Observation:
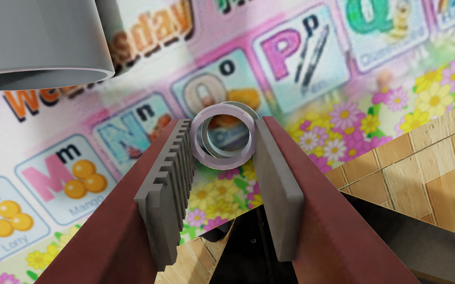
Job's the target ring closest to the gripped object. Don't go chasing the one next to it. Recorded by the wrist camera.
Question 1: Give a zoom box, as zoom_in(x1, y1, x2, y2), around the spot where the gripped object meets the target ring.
zoom_in(180, 50, 320, 190)
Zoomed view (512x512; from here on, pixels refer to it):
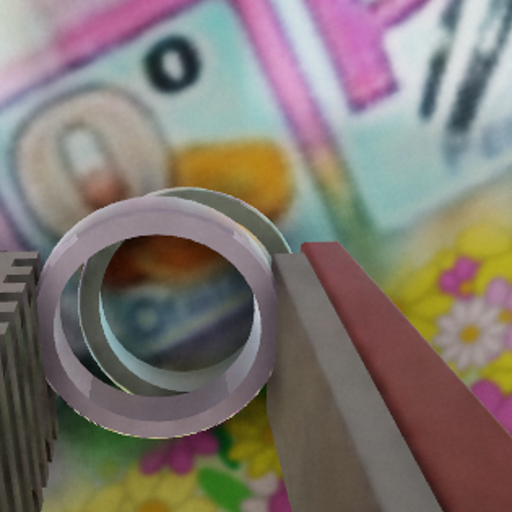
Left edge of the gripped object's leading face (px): (36, 312)
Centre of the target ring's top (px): (191, 303)
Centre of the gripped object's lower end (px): (157, 313)
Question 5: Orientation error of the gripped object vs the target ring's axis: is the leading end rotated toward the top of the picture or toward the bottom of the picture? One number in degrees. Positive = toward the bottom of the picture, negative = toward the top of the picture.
-13
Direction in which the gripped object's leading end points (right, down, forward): [-0.02, -0.43, 0.90]
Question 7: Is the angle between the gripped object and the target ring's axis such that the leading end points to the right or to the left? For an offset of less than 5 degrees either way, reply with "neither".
neither
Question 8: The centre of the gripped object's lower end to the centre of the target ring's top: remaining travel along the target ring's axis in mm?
Can't tell exactly from nearly end-on: probably 0 to 11 mm. A look from the side would settle it.
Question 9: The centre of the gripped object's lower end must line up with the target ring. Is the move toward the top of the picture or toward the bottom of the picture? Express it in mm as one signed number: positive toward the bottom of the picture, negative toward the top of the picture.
0.2
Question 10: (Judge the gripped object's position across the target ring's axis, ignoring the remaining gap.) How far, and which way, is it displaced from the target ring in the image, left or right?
4.0 mm left
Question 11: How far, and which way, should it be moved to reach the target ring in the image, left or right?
4.0 mm right
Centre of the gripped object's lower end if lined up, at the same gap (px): (197, 314)
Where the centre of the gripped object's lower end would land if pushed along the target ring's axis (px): (154, 302)
